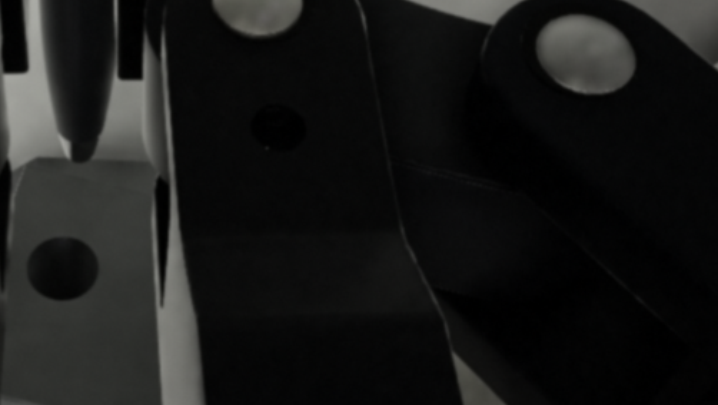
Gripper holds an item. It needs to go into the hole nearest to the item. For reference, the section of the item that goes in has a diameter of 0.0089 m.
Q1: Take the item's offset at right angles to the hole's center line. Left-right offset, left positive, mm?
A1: -3 mm
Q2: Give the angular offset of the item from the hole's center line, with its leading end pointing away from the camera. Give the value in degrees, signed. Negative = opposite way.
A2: 1
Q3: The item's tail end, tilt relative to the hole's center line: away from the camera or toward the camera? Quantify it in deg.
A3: Toward, 1°
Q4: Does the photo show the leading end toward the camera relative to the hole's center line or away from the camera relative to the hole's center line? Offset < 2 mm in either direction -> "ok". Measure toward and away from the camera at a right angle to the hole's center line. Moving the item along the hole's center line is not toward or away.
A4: Toward
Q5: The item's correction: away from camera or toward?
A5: Away from the camera.
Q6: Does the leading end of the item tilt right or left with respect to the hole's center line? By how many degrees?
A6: Left, 1°
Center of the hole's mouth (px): [62, 268]
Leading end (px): [79, 153]
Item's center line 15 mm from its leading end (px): [80, 82]
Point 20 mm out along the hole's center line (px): [60, 194]
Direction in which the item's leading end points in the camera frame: [-0.02, 0.58, 0.82]
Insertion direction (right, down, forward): [-0.01, 0.60, 0.80]
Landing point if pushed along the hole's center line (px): [80, 294]
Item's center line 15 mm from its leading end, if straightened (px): [78, 79]
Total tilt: 2°
